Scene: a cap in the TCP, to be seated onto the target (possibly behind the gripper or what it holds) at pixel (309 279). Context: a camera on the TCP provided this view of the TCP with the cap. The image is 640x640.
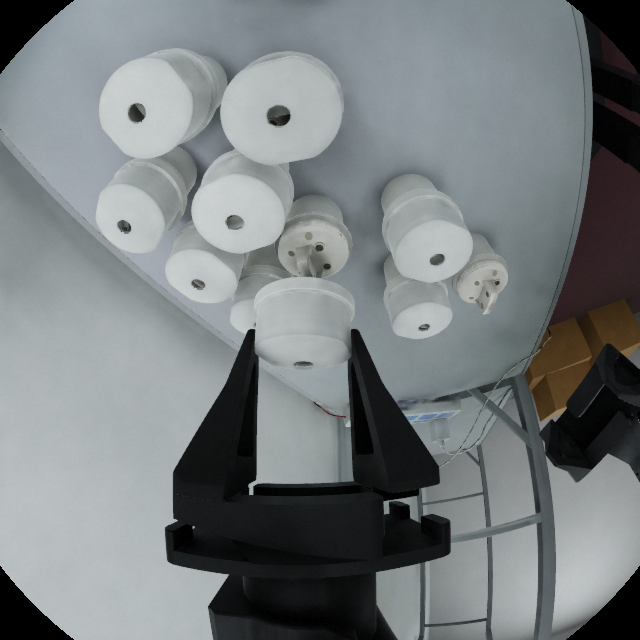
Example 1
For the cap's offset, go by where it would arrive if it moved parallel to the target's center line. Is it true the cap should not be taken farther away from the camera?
No
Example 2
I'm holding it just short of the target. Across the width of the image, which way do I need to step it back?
To the right.
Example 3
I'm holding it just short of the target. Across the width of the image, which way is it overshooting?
To the left.
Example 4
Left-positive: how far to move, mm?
-2.1 mm
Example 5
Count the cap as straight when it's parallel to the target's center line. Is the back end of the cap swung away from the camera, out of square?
Yes
